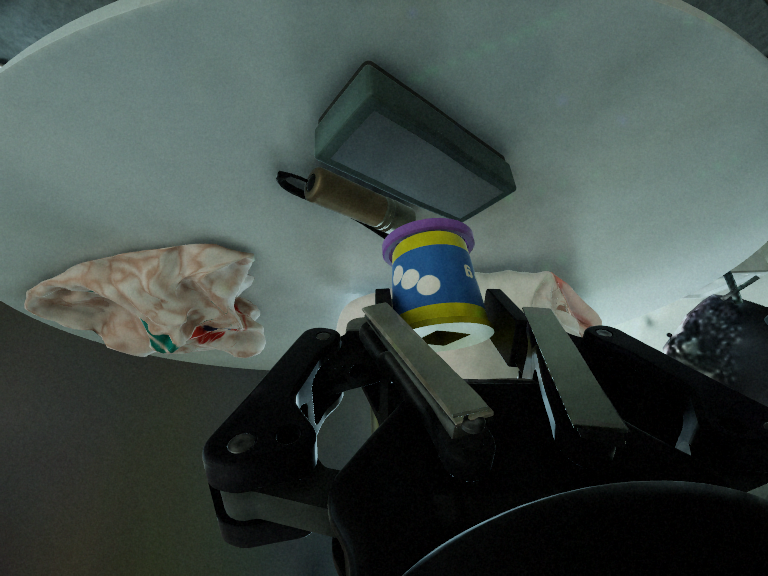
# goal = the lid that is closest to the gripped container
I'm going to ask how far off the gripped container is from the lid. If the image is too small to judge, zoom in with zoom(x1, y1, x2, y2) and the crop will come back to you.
zoom(300, 120, 550, 370)
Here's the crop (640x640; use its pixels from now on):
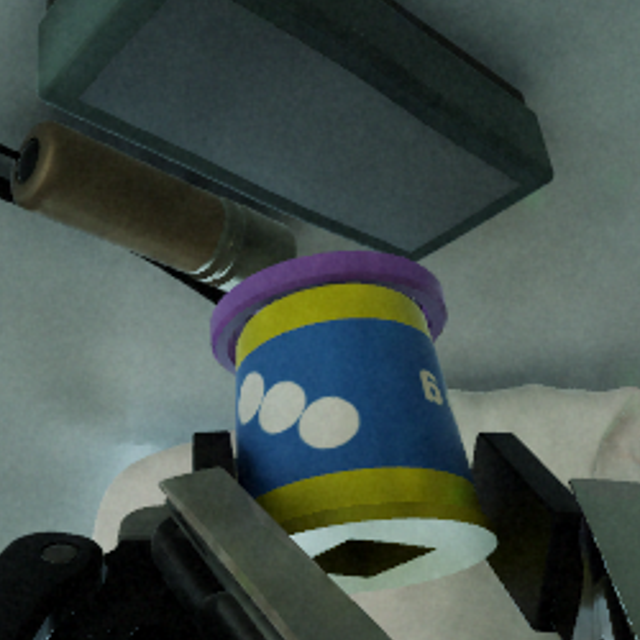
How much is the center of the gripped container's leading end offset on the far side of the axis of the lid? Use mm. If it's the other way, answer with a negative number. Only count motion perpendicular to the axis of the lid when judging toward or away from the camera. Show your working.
Leading end at [329, 334], lid at [327, 340]
Gap along the axis ≈ 5.7 mm
Pushed straight in, it lands at [326, 310]
Its miss has a component of 29.9 px toward the camera
Scale that way ≈ 2.27 px/mm
Offset = 29.9 / 2.27 = 13.2 mm
Answer: -13.2
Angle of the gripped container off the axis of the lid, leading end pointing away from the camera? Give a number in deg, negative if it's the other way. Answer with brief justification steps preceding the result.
Leading end at [329, 334]
30 mm back along its center line: [348, 472]
If it were straight, that would be at [347, 474]
The difference has a component of 1.8 px toward the camera
At about 1.72 px/mm, that's 1.8 / 1.72 = 1.0 mm
Its back end leans asin(1.0 / 30) = 2° that way, so its leading end points away from the camera
Answer: 2
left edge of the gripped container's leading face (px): [236, 348]
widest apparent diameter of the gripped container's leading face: 190 px
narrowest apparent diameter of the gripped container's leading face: 94 px
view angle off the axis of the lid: 62°
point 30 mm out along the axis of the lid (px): [343, 469]
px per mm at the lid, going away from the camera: 2.1
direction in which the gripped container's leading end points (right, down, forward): [-0.06, -0.91, 0.42]
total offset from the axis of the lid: 13.2 mm
